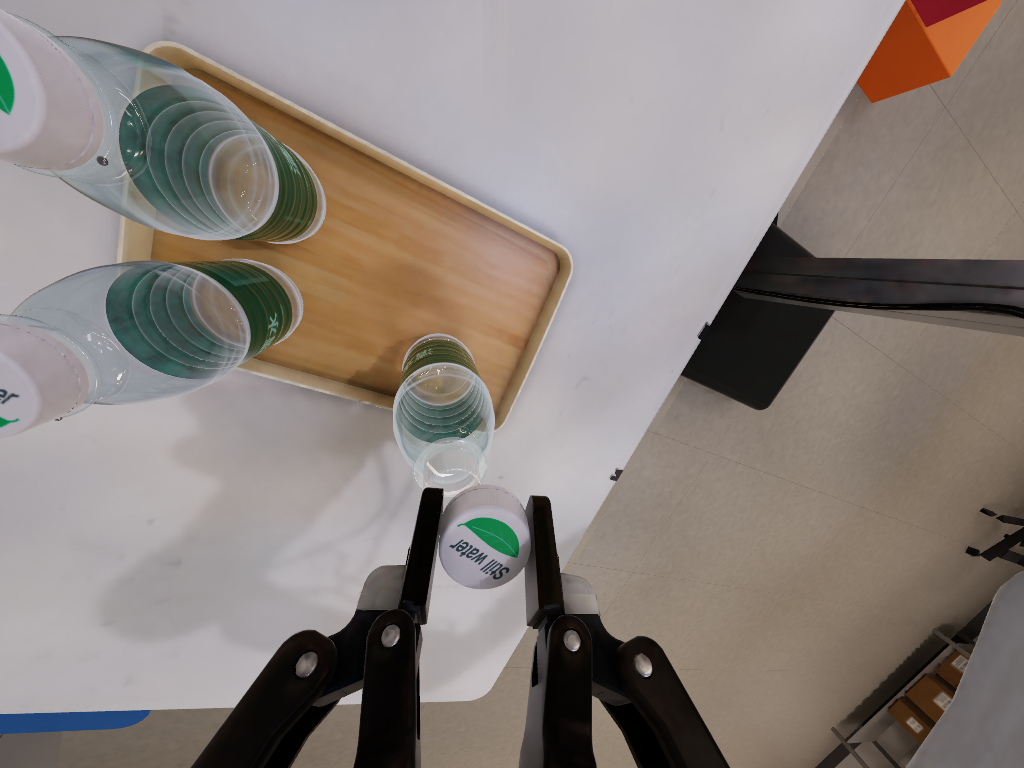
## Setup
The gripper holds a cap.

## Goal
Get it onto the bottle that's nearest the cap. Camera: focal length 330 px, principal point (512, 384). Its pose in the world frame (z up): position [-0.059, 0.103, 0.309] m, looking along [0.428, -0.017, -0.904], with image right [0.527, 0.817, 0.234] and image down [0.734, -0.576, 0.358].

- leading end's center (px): (484, 523)
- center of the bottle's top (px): (453, 492)
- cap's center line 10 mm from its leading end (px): (485, 540)
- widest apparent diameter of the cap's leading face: 86 px
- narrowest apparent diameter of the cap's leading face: 77 px
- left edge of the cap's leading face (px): (441, 531)
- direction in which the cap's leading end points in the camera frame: [-0.11, -0.16, 0.98]
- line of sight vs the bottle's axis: 39 degrees
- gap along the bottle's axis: 18.8 mm
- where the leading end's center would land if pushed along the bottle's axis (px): (477, 491)
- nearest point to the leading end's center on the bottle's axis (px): (457, 525)
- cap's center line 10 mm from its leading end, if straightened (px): (488, 544)
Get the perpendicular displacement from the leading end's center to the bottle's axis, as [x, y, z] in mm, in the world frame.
[-7.0, -7.8, 0.0]
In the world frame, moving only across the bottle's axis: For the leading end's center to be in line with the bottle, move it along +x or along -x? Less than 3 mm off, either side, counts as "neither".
-x
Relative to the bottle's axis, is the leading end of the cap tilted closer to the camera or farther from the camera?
farther
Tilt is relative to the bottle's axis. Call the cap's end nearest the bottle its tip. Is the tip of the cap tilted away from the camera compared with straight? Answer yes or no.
yes
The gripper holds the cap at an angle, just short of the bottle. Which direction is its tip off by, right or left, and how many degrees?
Right, 6 degrees
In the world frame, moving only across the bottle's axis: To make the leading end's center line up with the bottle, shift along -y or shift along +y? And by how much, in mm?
7.8 mm -y
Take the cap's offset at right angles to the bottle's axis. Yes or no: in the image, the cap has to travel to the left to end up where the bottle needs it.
Yes
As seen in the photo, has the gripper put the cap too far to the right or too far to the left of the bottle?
It has put it too far to the right.
